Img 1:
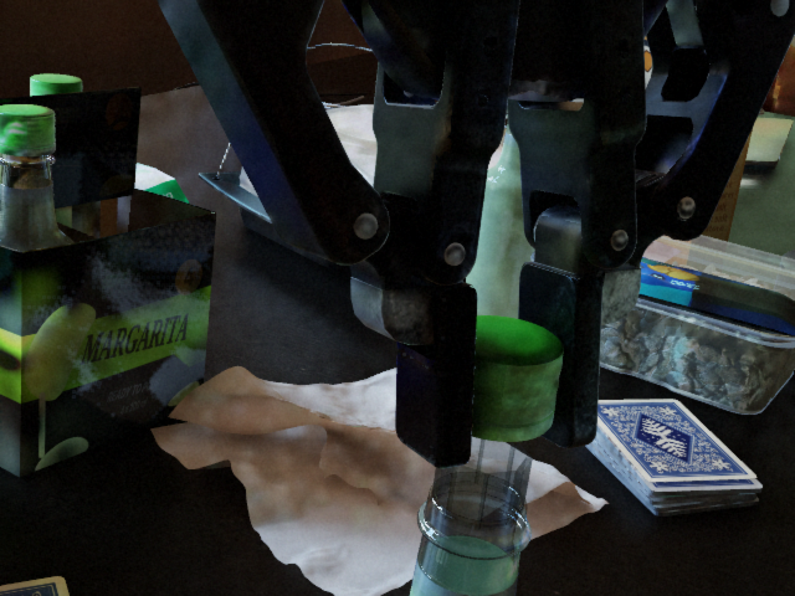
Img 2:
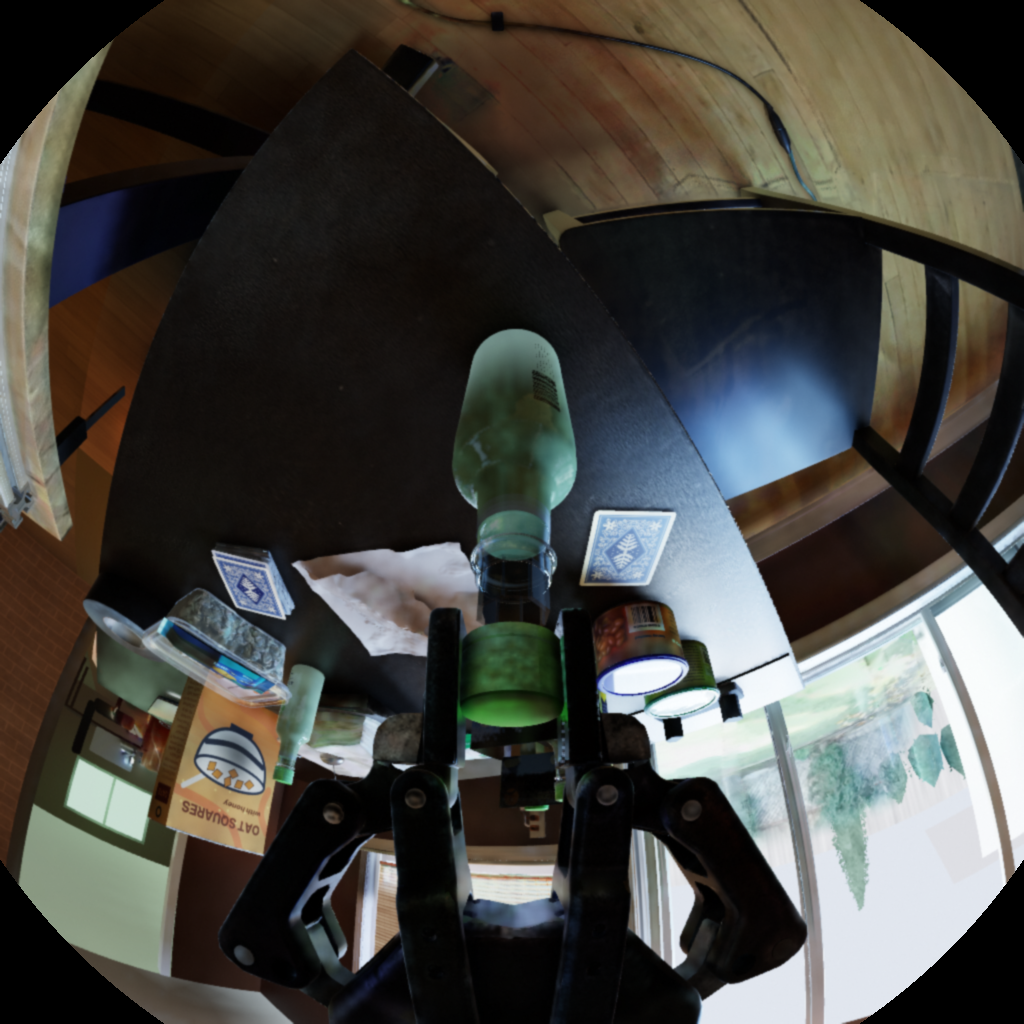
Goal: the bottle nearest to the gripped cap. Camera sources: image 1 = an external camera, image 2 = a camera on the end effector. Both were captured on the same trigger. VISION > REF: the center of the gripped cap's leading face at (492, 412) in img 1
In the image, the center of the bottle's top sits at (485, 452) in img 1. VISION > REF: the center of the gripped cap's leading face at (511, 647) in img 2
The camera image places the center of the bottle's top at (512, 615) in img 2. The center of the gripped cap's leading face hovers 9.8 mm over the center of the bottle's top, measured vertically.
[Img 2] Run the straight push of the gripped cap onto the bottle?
Yes. It's lined up and straight, so slide it straight on.
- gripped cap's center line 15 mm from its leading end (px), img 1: (502, 349)
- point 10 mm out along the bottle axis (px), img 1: (492, 411)
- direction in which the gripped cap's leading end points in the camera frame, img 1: [-0.10, 0.93, 0.36]
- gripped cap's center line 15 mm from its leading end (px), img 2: (511, 701)
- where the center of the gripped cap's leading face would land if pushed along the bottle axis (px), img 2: (511, 615)
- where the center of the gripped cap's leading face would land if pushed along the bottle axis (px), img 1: (486, 452)
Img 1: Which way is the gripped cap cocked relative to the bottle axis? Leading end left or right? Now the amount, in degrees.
right, 1 degree
